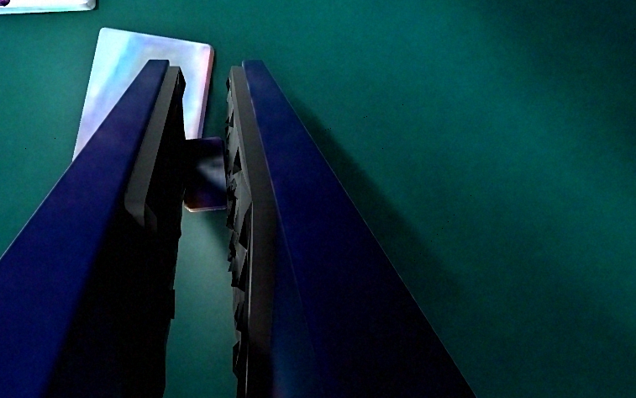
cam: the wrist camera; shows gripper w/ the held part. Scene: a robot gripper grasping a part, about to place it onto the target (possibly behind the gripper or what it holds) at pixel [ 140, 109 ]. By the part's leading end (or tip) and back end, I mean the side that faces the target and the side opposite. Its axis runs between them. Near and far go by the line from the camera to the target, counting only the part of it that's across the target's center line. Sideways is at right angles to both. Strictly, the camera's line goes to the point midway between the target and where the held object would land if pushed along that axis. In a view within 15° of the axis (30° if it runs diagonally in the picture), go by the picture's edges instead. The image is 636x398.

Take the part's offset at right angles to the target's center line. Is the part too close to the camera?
Yes.

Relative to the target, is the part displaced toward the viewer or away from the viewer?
Toward the viewer

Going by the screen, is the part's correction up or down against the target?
The correction is up on the screen.

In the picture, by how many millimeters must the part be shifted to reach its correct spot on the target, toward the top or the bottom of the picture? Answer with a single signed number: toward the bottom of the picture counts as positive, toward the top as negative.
-5.2 mm

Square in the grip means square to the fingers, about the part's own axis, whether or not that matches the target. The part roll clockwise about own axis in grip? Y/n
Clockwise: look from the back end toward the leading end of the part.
No

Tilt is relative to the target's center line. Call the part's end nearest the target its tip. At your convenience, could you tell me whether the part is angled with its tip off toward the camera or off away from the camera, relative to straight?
Away

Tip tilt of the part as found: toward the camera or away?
As found, the tip is tilted 8° away from the camera.

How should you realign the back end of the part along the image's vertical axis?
Tilt it down

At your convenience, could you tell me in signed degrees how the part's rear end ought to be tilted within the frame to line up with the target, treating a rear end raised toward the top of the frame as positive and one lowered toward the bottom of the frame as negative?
-7°
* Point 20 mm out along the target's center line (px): [108, 88]
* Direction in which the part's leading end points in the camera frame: [-0.01, 0.20, 0.98]
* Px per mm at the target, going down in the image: 4.3
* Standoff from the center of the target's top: 15.0 mm
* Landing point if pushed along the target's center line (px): [217, 180]
